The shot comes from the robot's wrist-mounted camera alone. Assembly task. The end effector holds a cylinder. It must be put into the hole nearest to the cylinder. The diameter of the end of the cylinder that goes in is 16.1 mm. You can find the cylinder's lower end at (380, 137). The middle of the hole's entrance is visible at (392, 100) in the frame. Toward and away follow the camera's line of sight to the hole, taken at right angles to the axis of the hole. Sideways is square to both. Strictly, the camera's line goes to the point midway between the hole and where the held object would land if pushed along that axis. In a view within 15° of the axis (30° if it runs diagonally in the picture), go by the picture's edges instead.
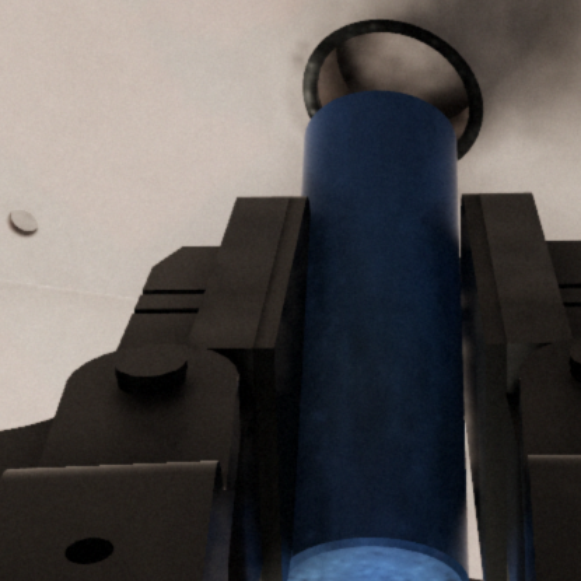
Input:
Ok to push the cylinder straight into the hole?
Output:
Not yet. Tilt the cylinder's rear end 17 degrees left and 11 degrees closer to the camera, pivoting on its leading end. Shift the cylinder 1.6 mm closer to the camera. Then slide it straight in.
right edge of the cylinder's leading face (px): (453, 151)
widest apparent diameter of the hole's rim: 157 px
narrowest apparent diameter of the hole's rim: 128 px
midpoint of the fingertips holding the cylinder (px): (386, 318)
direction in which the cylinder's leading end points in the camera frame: [-0.01, -0.72, 0.69]
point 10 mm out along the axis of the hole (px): (369, 152)
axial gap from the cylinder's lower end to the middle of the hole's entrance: 4.7 mm
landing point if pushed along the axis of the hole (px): (391, 113)
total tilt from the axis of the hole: 20 degrees
